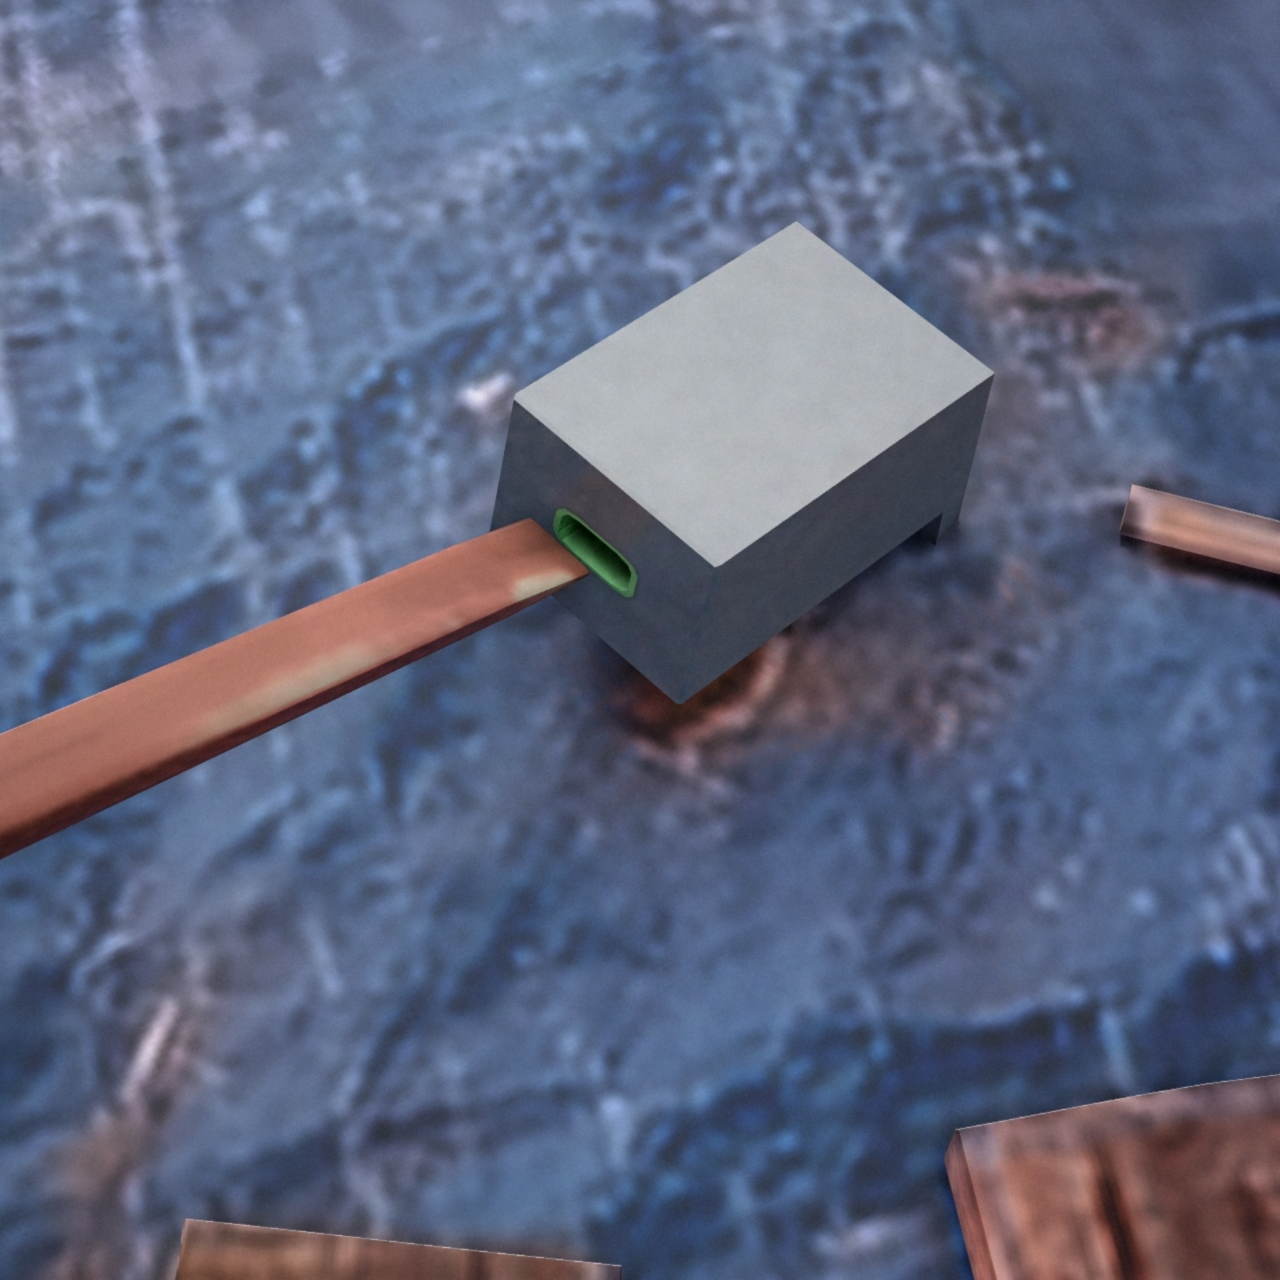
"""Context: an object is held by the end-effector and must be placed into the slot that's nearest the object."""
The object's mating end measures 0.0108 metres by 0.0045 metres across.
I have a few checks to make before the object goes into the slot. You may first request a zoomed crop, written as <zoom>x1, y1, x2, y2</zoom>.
<zoom>260, 340, 720, 800</zoom>
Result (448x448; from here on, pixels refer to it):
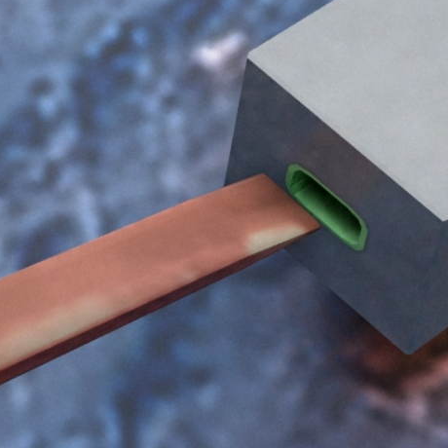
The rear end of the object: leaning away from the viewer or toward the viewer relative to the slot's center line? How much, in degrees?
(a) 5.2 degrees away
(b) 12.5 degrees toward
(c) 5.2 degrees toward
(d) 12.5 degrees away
b
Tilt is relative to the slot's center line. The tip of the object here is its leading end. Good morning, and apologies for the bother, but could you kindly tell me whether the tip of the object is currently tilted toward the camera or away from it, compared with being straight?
Away
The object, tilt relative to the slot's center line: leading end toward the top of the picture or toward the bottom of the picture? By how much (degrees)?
Down, 6.9 degrees
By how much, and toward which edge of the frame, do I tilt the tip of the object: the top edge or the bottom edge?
6.9° toward the top edge
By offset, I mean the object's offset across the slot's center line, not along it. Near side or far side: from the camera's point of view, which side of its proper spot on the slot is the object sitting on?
Far side
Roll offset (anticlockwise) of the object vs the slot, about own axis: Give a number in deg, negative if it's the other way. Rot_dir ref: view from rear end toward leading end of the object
-1.8
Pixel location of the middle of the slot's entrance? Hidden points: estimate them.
[325, 206]
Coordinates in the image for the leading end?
[291, 200]
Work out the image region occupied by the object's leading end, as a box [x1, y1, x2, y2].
[261, 173, 321, 228]
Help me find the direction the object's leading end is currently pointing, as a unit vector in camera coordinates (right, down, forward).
[0.63, -0.31, 0.71]
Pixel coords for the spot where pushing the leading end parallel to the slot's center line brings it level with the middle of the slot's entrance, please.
[305, 191]
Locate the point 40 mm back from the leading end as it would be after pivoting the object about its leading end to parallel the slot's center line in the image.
[43, 365]
